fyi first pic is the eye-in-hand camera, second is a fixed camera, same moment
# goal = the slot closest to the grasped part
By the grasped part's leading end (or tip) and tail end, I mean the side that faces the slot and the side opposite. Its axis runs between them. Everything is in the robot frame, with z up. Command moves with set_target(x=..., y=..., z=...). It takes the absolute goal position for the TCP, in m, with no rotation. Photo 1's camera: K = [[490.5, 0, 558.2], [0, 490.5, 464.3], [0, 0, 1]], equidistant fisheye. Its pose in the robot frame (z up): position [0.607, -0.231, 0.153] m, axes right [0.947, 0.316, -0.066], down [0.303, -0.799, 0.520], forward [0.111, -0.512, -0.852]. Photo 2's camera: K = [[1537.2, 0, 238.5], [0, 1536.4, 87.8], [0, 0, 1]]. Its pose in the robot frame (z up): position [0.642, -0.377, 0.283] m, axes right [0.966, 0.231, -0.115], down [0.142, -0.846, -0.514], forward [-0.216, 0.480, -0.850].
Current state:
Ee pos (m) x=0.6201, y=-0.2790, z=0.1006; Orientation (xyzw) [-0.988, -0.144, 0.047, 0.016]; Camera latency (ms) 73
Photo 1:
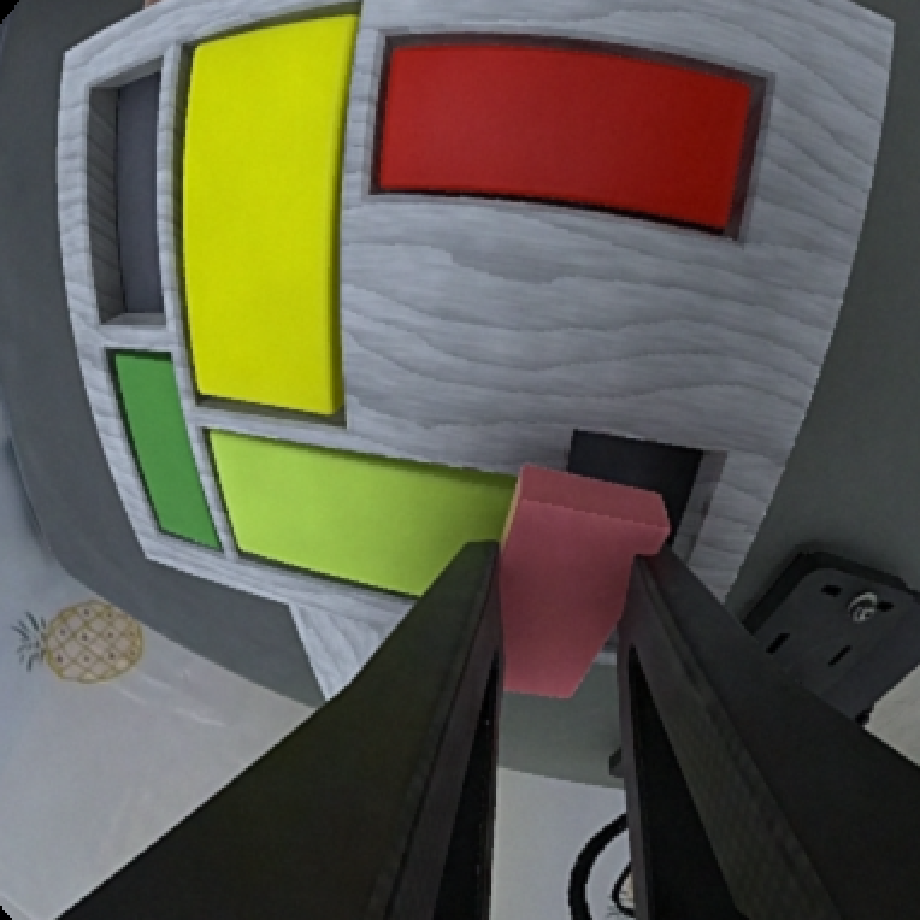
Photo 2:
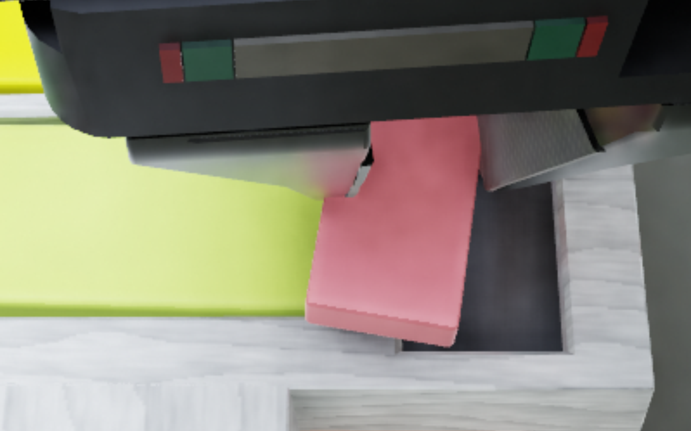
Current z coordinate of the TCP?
0.1006
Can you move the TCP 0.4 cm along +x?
set_target(x=0.6241, y=-0.2790, z=0.1006)
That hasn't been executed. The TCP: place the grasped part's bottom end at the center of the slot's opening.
set_target(x=0.6299, y=-0.2755, z=0.0953)
